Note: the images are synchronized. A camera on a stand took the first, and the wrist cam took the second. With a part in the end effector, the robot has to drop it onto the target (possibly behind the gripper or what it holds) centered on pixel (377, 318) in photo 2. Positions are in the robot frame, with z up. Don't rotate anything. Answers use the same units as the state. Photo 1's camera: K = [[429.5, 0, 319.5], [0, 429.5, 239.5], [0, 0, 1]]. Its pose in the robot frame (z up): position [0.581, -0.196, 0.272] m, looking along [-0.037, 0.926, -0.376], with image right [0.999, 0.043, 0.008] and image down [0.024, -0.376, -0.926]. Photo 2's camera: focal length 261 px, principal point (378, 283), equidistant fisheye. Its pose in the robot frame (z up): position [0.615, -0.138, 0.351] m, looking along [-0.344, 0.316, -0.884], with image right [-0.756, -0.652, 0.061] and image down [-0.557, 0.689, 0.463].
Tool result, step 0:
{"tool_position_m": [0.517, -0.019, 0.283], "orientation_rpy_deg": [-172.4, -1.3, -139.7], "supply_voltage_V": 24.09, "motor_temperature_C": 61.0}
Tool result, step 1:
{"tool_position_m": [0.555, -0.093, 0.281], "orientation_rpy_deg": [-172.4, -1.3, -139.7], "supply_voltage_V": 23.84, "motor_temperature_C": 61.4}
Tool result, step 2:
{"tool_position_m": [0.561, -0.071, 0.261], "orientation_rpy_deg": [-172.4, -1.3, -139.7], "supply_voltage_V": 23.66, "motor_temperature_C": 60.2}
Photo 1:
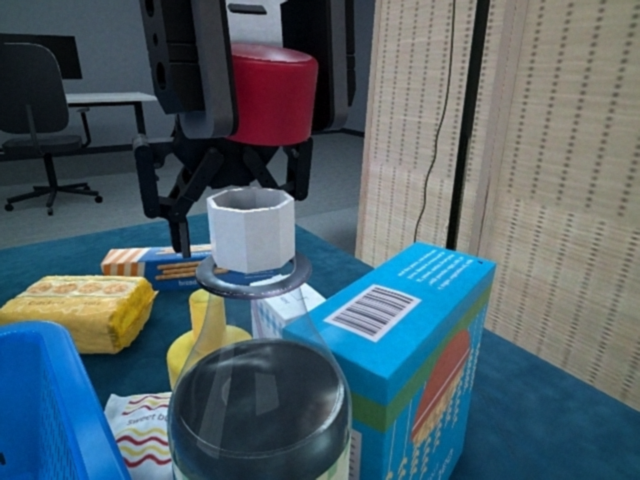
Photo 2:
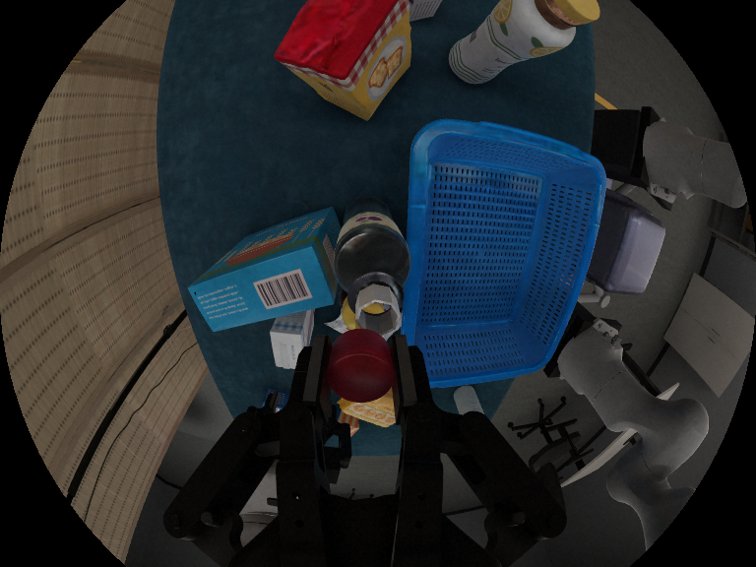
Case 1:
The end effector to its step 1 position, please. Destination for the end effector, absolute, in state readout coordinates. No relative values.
[0.555, -0.093, 0.281]
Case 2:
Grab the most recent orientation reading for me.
[-172.4, -1.3, -139.7]
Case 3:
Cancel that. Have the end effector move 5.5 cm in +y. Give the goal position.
[0.561, -0.016, 0.261]
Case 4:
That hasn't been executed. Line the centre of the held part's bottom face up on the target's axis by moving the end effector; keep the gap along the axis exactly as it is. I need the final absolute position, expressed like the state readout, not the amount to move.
[0.560, -0.084, 0.261]
